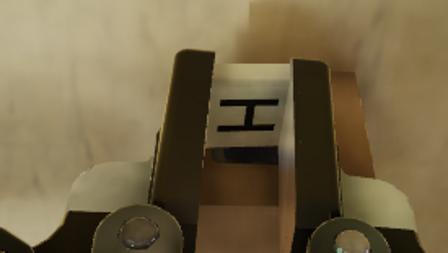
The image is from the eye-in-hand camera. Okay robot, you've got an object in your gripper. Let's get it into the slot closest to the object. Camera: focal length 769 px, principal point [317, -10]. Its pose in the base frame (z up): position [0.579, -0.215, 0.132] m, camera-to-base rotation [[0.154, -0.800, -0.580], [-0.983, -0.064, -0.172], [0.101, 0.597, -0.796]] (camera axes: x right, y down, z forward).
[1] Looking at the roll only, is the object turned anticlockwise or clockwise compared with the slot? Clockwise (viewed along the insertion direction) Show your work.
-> Across its leading end, its midline runs from [193, 141] to [287, 139]
Matched to the slot, that would run from [193, 138] to [287, 141]
So it's rolled about 4° anticlockwise
=> Anticlockwise
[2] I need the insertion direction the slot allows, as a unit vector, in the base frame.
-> [-1.00, 0.00, 0.00]
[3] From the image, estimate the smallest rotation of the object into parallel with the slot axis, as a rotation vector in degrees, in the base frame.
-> [0, 1, 0]
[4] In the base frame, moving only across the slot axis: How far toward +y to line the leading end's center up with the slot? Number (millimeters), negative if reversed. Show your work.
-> Move to the right ≈ 6.9 mm, along [0.00, -0.99, 0.16]
Move further from the camera ≈ 0.8 mm, along [0.00, -0.16, -0.99]
y: 6.9 × -0.99 + 0.8 × -0.16 = -7.0 mm
=> -7.0
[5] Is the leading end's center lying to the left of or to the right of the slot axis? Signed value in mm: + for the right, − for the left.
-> -6.9
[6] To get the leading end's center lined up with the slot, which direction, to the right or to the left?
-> Right
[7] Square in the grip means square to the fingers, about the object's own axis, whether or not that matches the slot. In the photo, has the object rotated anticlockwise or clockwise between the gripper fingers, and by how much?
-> It has rotated 8° anticlockwise between the fingers.
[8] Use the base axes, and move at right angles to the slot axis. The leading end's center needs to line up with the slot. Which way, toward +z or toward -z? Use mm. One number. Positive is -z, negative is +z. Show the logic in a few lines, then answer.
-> Move to the right ≈ 6.9 mm, along [0.00, -0.99, 0.16]
Move further from the camera ≈ 0.8 mm, along [0.00, -0.16, -0.99]
z: 6.9 × 0.16 + 0.8 × -0.99 = 0.3 mm
=> -0.3
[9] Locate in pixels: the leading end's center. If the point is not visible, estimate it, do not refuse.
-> [241, 140]
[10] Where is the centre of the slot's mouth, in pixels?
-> [273, 150]
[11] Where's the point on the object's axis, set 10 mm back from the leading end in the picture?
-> [245, 105]
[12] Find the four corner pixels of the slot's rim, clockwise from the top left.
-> [223, 137], [321, 140], [324, 163], [223, 160]
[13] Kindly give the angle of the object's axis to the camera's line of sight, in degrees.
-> 42
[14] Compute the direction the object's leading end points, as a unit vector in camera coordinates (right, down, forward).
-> [-0.15, 0.79, 0.60]
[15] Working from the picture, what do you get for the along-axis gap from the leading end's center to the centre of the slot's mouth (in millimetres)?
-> 2.4
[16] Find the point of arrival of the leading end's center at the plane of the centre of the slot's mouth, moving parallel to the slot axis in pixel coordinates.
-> [239, 148]
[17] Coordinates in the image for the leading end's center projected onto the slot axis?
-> [275, 142]
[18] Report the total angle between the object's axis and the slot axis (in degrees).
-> 1
